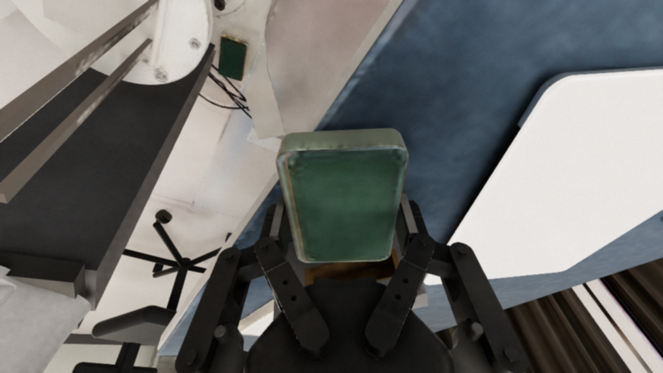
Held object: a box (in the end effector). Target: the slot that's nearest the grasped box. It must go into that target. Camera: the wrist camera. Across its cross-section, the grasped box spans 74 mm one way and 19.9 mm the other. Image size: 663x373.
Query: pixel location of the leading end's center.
x=343, y=252
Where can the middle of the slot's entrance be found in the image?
x=350, y=272
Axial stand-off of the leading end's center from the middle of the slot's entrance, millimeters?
19.2 mm
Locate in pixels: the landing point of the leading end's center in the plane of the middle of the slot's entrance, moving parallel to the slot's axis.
x=349, y=261
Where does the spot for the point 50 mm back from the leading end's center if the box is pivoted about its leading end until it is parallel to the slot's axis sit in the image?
x=324, y=221
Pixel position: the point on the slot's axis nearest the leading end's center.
x=344, y=263
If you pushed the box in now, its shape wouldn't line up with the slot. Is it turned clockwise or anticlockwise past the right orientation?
It's turned clockwise past it.
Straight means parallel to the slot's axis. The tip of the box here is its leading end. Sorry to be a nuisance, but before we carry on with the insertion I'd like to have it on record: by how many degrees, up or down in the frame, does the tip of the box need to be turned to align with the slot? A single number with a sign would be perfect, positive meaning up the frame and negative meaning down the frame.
+9°
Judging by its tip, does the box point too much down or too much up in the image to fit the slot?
down
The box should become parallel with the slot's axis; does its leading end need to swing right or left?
Right
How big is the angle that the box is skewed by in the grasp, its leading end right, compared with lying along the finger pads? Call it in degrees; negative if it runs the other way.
0
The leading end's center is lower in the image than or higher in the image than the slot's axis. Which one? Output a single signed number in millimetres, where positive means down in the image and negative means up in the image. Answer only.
-9.8
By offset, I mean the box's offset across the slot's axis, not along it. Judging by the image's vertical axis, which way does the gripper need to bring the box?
Down
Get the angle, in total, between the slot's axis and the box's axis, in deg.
17°
